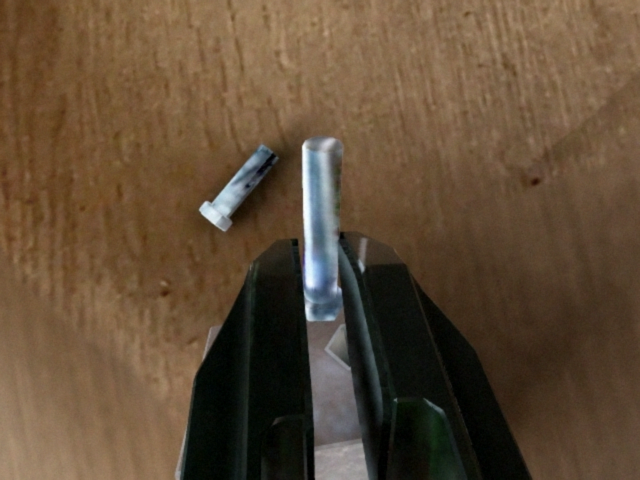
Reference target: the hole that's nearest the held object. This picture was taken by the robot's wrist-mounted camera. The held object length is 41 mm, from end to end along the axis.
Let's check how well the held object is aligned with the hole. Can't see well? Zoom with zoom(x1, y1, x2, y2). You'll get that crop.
zoom(180, 110, 490, 420)
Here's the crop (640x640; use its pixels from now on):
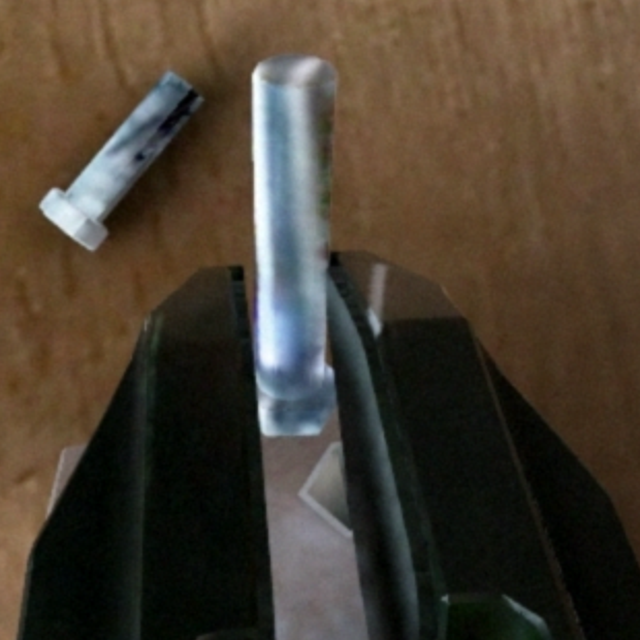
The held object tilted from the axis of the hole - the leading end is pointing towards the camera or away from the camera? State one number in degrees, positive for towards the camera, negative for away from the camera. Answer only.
-10
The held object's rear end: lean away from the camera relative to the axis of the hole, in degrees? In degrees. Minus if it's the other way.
-10
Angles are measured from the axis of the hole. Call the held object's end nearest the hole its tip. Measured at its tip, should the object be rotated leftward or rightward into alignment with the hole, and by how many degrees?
Rightward, 11°
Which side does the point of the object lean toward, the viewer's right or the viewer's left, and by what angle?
The viewer's left, 11°
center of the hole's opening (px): (378, 479)
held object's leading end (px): (289, 405)
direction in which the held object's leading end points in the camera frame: [-0.02, 0.82, 0.57]
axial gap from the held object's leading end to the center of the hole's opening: 12.4 mm
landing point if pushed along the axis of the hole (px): (308, 491)
